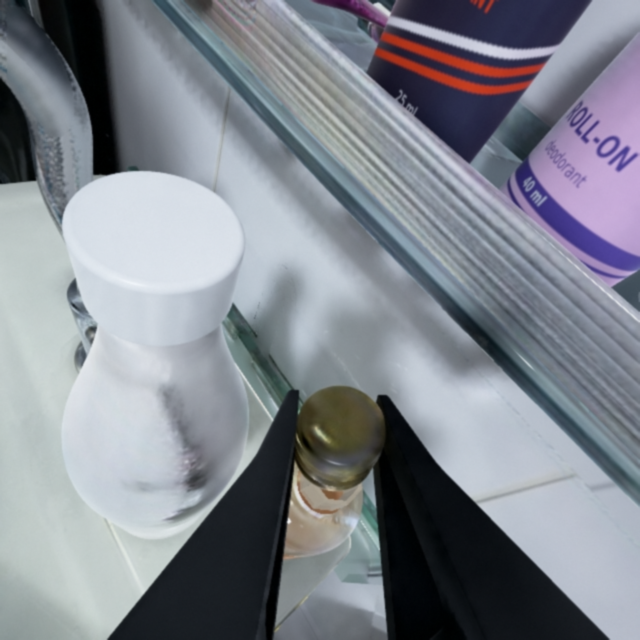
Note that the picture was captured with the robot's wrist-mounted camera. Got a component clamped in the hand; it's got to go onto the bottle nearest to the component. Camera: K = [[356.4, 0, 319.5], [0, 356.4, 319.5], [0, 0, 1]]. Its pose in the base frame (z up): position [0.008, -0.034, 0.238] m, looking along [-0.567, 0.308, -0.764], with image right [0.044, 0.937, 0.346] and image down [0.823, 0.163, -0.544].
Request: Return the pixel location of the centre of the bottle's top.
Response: (337, 474)

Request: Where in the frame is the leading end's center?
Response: (334, 447)

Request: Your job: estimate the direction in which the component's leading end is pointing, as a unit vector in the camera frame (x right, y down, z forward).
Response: [-0.09, 0.66, 0.74]

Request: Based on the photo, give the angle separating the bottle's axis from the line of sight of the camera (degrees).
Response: 26°

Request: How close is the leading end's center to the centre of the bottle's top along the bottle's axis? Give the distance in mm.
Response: 21.8 mm

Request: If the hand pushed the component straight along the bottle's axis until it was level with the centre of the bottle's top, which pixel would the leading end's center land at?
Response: (311, 463)

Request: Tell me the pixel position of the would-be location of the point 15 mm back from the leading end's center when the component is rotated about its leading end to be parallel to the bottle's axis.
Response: (353, 433)

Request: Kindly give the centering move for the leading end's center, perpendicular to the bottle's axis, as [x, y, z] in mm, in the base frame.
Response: [3.5, 9.8, 0.0]

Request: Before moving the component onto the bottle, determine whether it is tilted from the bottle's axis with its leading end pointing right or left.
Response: right

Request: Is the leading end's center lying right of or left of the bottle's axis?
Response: left

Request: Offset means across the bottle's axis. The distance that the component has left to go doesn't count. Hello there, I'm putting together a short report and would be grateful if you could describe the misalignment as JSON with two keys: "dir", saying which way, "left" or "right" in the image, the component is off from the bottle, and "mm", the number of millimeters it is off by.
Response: {"dir": "left", "mm": 9.9}

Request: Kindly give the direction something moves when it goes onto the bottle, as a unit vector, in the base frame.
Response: [0.00, 0.00, -1.00]

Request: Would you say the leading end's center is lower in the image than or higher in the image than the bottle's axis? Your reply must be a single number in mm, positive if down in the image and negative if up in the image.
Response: -3.0

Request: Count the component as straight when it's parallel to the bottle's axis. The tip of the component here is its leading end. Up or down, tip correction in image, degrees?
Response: Up 6°

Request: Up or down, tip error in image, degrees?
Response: Down 6°

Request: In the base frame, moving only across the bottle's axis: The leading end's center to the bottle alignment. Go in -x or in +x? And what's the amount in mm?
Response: +x, 3.5 mm

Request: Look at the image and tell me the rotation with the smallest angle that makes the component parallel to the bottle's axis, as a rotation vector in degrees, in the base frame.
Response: [-15, 7, 0]

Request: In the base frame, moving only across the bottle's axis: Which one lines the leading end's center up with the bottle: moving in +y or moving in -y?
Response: +y
